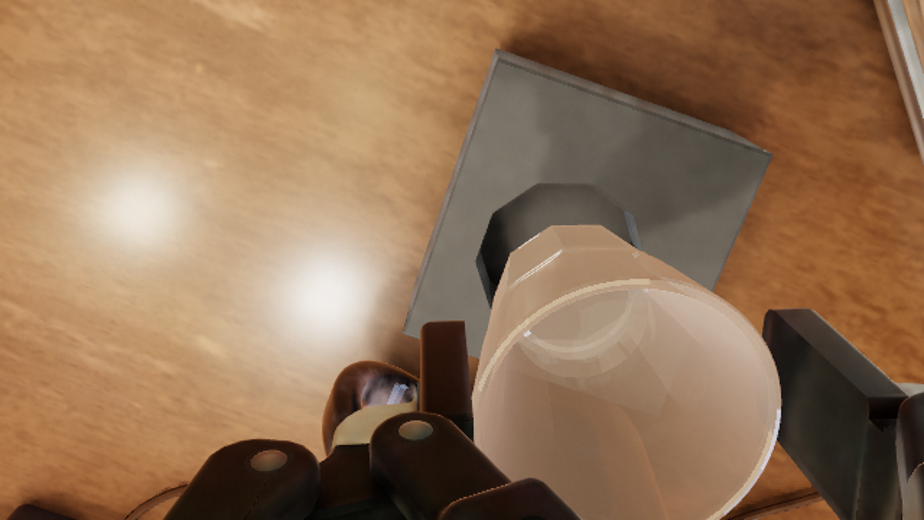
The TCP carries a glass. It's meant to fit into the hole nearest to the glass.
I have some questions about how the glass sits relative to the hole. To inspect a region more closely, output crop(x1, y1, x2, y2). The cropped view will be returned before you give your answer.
crop(370, 10, 830, 470)
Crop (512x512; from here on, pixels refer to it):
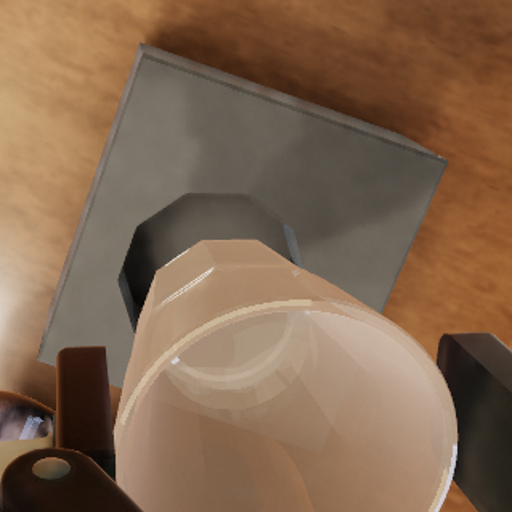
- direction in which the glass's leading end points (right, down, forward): [-0.05, -0.34, 0.94]
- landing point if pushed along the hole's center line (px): (207, 257)

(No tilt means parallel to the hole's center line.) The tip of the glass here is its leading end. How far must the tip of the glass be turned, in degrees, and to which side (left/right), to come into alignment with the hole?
3 degrees, right

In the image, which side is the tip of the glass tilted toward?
Left

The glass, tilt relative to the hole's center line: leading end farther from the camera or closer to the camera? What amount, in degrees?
5° closer

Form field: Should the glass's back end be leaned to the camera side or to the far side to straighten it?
The back end should be leaned 5° to the camera side.
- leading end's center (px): (224, 316)
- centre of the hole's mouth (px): (212, 282)

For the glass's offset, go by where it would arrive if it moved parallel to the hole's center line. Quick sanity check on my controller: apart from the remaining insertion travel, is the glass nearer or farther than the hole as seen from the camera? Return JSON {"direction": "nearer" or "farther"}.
{"direction": "nearer"}

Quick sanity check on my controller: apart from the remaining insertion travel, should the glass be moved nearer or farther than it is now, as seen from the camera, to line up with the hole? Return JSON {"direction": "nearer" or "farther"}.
{"direction": "farther"}
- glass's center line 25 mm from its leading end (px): (245, 367)
